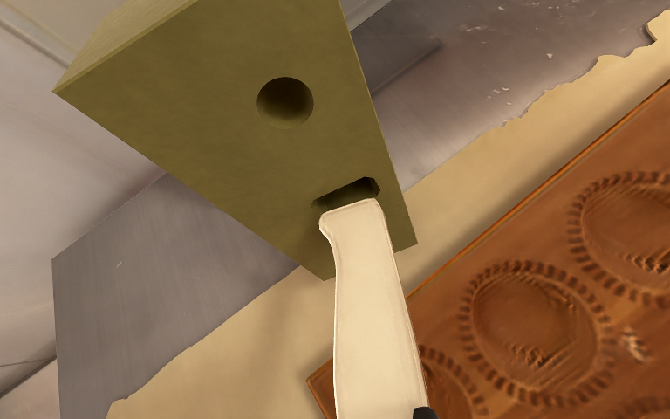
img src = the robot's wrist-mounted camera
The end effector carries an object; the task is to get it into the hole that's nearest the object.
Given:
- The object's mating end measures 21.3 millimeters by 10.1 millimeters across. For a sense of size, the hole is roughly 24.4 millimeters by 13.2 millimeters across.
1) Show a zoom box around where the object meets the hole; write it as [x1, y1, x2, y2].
[160, 69, 510, 419]
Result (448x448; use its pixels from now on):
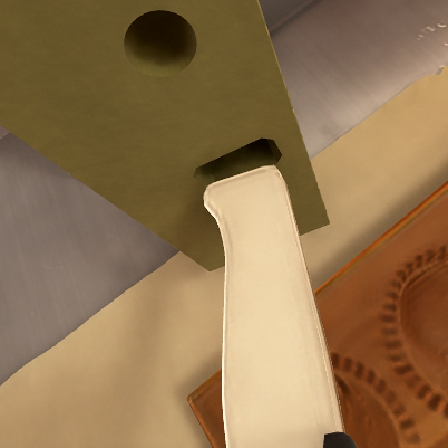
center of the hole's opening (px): (238, 165)
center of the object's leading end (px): (244, 180)
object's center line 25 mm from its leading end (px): (254, 265)
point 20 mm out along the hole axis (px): (259, 227)
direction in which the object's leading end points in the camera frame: [-0.06, -0.74, 0.67]
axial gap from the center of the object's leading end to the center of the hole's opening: 5.5 mm
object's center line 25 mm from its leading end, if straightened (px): (274, 267)
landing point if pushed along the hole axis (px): (238, 165)

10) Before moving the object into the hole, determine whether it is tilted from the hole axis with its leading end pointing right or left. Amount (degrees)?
8.8° right

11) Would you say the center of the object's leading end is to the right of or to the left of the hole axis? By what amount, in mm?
0.2 mm right

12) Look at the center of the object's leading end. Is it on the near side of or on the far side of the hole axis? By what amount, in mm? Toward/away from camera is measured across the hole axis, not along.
0.1 mm to the near side

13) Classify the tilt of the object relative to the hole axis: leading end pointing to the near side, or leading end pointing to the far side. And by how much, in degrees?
7.4° to the far side

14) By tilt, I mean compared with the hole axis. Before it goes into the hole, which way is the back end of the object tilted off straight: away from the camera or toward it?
The back end is tilted 7.4° toward the camera.
